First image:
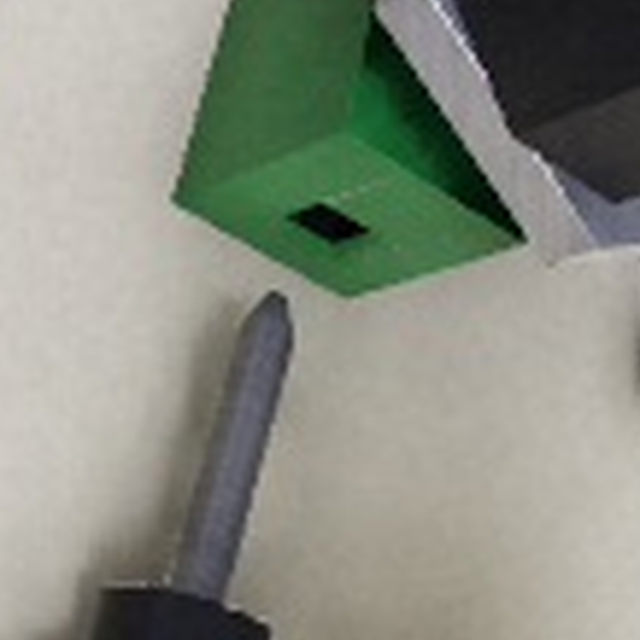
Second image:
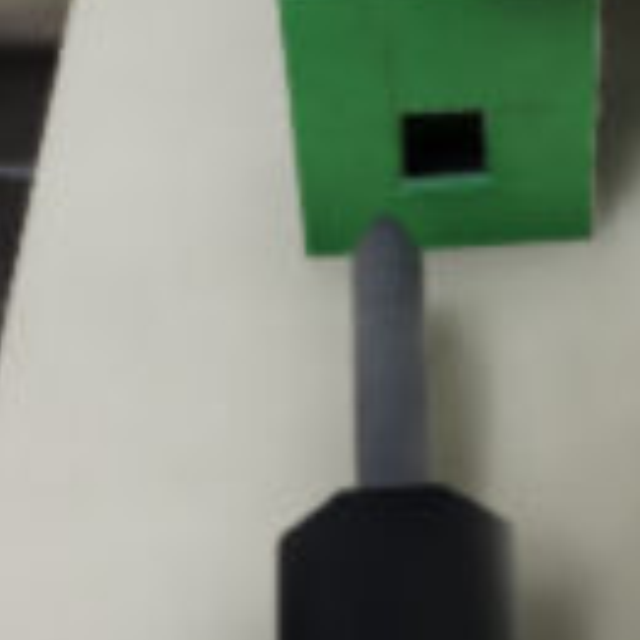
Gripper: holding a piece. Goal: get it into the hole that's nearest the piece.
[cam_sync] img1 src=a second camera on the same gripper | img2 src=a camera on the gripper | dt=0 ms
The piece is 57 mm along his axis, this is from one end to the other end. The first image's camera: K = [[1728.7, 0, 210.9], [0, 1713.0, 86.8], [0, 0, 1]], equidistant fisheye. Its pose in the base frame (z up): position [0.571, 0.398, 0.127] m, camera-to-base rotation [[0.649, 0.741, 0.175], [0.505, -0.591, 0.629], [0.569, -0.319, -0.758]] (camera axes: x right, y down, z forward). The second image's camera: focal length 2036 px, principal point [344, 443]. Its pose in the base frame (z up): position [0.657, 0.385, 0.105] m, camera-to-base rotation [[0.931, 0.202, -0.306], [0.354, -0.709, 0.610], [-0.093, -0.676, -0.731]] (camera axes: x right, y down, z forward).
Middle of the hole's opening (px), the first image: [327, 228]
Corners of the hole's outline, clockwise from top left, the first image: [280, 221], [323, 204], [375, 234], [331, 250]
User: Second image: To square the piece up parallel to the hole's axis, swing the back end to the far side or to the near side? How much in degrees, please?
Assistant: Near side, 0.8 degrees
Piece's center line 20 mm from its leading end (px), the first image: [219, 507]
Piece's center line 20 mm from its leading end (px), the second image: [393, 439]
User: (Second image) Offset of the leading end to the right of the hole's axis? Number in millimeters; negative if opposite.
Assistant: -4.5
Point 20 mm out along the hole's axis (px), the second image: [457, 345]
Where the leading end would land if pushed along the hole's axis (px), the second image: [382, 135]
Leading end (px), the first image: [277, 293]
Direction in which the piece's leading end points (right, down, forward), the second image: [-0.01, -0.76, 0.65]
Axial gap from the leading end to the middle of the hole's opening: 9.4 mm
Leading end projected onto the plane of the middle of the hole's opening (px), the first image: [301, 201]
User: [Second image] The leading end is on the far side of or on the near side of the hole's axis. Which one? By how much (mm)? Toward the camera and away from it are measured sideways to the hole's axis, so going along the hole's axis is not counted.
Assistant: Near side, 1.7 mm
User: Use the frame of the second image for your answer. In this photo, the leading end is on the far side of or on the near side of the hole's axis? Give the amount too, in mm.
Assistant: Near side, 1.7 mm
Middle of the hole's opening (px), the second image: [444, 149]
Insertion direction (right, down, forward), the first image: [0.25, -0.83, 0.51]
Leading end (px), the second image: [385, 222]
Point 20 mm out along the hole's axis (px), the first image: [276, 428]
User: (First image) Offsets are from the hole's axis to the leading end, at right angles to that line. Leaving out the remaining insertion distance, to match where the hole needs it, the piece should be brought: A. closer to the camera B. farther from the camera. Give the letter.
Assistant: B
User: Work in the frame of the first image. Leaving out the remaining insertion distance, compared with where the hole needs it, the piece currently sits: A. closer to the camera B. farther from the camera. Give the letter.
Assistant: A
